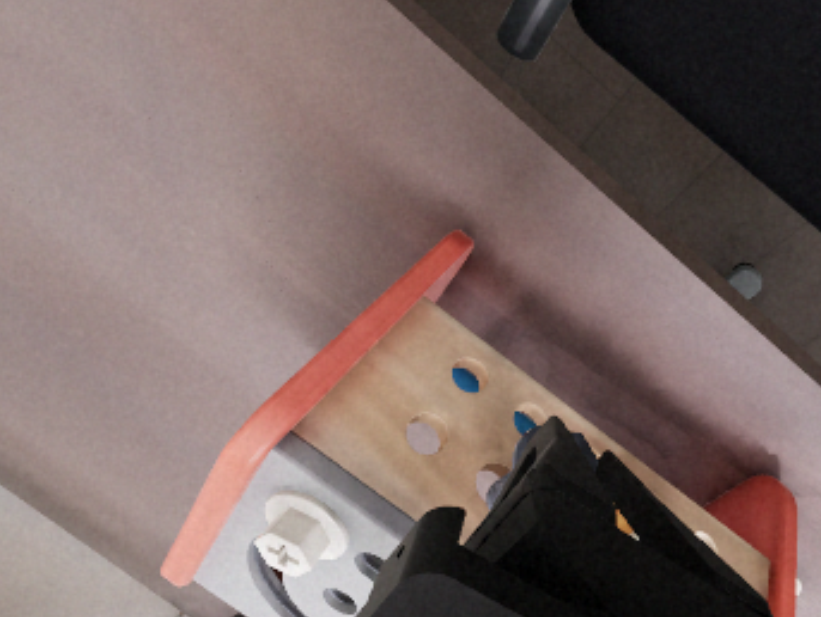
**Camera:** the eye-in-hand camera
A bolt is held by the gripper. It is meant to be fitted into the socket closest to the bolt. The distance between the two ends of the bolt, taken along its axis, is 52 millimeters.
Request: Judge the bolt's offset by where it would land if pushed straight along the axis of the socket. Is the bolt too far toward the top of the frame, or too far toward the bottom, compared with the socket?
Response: Too far toward the bottom
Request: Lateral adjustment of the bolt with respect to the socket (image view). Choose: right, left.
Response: Left
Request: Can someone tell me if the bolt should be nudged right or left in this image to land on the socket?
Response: It should be nudged left.
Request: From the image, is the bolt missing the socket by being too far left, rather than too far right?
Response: No
